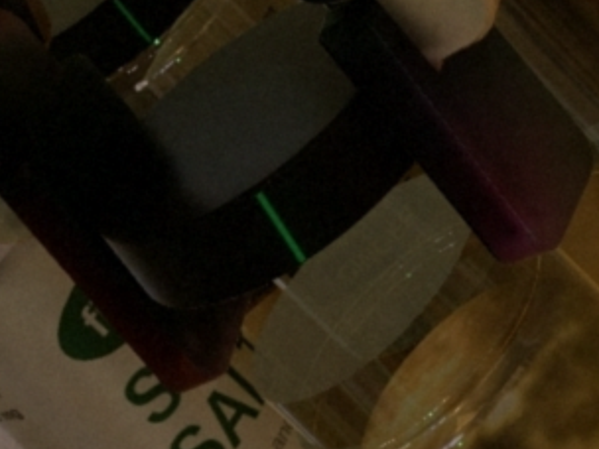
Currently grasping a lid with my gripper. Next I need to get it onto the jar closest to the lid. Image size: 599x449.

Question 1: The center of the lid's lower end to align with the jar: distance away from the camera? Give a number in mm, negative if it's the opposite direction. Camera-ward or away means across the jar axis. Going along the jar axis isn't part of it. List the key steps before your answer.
Leading end at (296, 177), jar at (361, 284)
Gap along the axis ≈ 17.3 mm
Pushed straight on, it lands at (394, 272)
Its miss has a component of 15.1 px toward the camera
Scale that way ≈ 3.4 px/mm
Offset = 15.1 / 3.4 = 4.4 mm
Answer: 4.4
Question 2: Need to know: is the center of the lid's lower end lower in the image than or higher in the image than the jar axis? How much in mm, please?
3.8 mm higher
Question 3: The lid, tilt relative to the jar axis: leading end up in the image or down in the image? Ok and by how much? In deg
7° down
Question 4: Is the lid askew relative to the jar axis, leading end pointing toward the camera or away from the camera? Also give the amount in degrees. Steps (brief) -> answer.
If it were straight, the lid would be seen about 68° from end-on
It's seen about 67° from end-on
Its rear end leans 68 - 67 = 1° toward the camera, so its leading end points away from the camera
Answer: 1° away
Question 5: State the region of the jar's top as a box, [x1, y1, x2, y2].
[250, 170, 474, 402]
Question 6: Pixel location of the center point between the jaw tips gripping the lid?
(386, 281)
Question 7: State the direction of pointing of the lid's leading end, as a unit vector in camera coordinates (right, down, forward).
[0.54, 0.73, 0.42]
